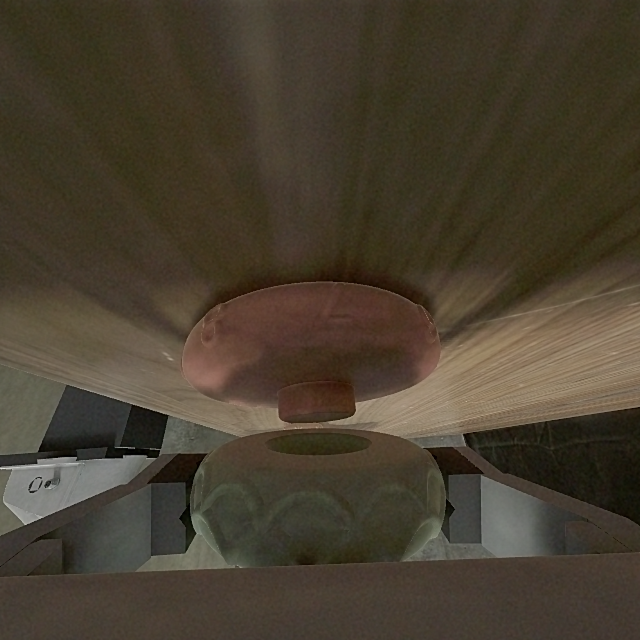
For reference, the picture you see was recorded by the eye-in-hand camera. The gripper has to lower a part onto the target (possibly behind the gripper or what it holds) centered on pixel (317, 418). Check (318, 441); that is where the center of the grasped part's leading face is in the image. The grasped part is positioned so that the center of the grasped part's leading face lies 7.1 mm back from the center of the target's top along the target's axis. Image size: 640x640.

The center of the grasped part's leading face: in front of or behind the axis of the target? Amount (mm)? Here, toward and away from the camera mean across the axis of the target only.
Can't tell exactly from this view: somewhere between 8.0 mm in front and 3.0 mm behind. A closer look or another angle would help.

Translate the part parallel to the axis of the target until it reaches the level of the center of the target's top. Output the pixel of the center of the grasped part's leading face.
(316, 417)

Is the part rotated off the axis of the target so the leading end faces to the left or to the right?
Right

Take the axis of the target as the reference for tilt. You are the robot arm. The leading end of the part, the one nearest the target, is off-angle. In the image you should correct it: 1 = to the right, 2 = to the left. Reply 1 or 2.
2

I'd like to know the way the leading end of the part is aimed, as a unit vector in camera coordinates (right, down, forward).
[-0.01, -0.96, 0.27]

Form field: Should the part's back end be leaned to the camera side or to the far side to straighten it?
The back end should be leaned 13° to the camera side.

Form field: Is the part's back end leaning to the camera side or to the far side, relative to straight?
The back end leans 13° to the far side.

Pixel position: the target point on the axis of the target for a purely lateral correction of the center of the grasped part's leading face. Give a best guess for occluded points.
(319, 442)

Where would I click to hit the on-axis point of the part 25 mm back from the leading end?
(318, 540)

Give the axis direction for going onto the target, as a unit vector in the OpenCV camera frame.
[-0.07, -0.87, 0.49]
